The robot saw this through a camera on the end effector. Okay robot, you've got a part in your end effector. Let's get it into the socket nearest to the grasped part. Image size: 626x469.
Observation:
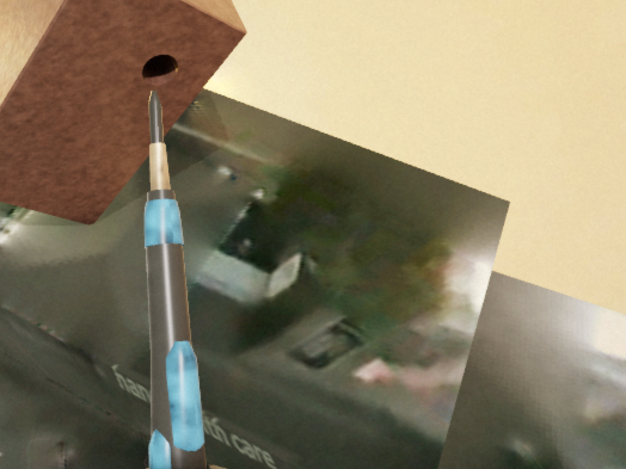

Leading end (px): (153, 91)
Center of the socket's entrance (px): (160, 70)
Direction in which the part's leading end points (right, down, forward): [-0.07, -1.00, 0.05]
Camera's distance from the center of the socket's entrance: 25.6 cm
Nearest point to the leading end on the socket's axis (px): (173, 104)
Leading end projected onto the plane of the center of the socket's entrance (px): (141, 56)
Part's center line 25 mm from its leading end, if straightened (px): (175, 150)

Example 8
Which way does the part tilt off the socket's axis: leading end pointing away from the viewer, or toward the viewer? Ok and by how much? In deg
27.2° toward

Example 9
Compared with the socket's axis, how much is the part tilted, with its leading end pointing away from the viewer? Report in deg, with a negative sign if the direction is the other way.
-27.2

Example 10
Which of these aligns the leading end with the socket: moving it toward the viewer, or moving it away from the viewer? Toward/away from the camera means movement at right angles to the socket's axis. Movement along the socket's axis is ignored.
Away

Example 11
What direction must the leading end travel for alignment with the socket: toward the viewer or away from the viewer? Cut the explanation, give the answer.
Away

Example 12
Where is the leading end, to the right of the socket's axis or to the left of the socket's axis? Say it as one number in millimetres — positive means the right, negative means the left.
-4.0

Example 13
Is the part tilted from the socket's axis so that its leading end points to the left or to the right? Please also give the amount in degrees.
16.4° right

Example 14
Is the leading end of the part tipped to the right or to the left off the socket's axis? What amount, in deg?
16.4° right
